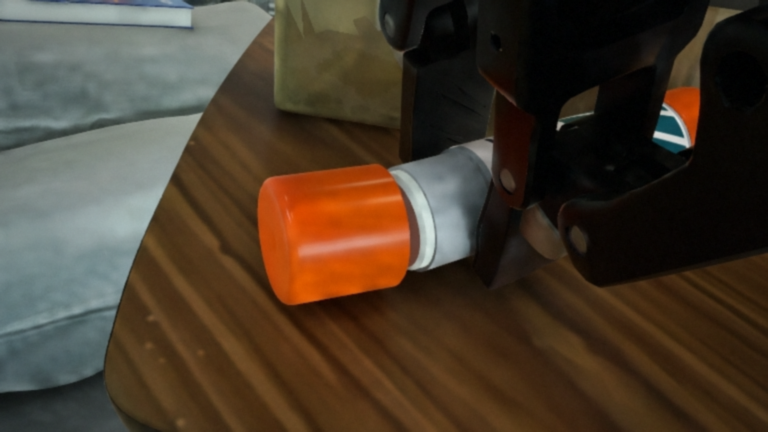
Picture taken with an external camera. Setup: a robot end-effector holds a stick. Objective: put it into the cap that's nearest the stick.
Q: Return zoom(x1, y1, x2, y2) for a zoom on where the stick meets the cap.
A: zoom(340, 130, 560, 350)
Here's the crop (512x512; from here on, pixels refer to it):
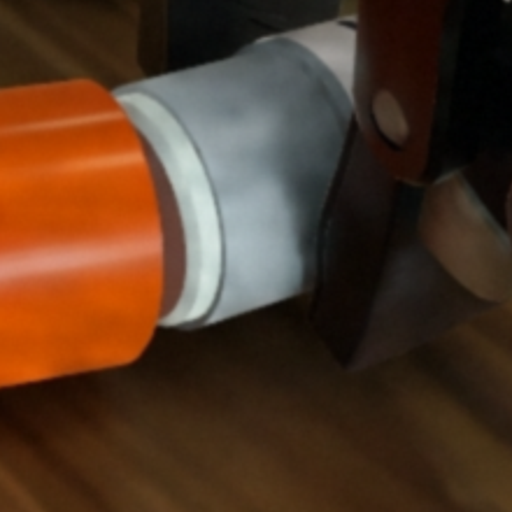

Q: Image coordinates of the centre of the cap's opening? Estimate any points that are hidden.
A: [101, 221]

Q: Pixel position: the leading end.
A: [126, 216]

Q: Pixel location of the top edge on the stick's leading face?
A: [94, 102]

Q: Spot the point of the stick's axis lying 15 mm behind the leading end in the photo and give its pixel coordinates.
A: [255, 177]

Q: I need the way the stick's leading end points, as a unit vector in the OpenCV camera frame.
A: [-0.86, 0.25, -0.44]

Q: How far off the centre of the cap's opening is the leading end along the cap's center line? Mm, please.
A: 2.6 mm

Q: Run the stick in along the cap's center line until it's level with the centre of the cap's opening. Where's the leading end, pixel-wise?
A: [101, 220]

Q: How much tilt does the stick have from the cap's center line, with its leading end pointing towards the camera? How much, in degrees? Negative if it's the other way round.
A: 4

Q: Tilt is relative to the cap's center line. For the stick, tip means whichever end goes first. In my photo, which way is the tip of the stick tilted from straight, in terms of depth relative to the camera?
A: Toward the camera

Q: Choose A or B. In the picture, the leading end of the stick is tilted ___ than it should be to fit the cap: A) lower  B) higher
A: A

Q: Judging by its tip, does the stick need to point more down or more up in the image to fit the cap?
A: up

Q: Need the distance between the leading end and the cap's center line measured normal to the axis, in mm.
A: 0.2
